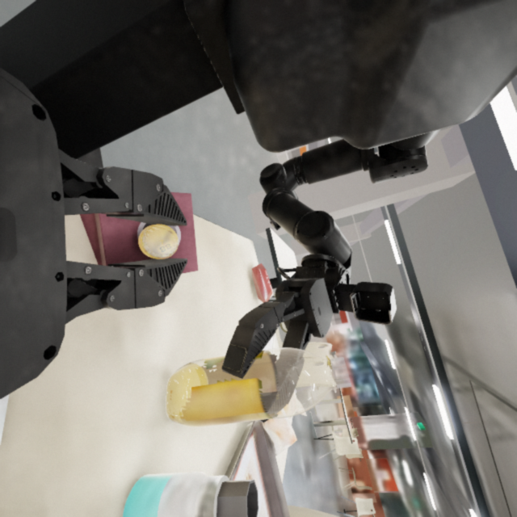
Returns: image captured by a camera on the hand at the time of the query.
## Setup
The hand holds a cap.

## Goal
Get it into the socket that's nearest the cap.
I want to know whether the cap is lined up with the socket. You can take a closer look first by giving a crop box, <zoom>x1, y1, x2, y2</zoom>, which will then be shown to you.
<zoom>90, 200, 190, 300</zoom>
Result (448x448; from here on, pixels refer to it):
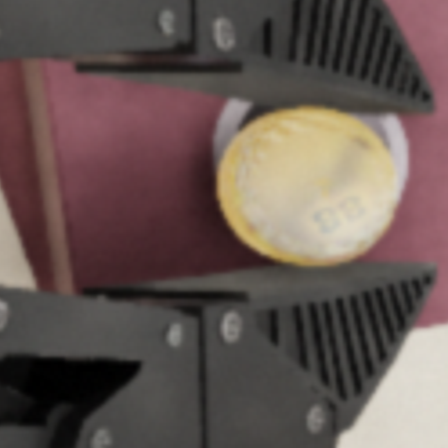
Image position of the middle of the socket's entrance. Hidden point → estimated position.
(316, 156)
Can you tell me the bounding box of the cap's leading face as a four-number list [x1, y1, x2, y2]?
[217, 110, 379, 262]
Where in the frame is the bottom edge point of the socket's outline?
(319, 232)
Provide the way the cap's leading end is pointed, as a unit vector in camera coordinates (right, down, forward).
[-0.57, -0.07, 0.82]
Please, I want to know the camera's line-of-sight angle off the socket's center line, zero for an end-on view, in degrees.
18°
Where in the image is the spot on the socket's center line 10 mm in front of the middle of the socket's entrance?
(332, 156)
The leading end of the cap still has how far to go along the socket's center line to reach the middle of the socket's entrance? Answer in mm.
13.0 mm
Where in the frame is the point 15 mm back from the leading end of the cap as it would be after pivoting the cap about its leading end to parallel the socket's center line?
(327, 187)
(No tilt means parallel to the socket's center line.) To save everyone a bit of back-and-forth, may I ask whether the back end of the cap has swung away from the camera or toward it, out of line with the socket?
Toward
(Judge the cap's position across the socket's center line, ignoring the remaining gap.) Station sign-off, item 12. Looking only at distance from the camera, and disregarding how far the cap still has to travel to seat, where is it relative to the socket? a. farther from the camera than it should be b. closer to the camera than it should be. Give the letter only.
b
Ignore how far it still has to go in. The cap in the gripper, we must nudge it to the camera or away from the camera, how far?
Away from the camera, 7.3 mm.
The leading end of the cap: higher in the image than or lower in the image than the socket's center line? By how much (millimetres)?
lower, 6.3 mm
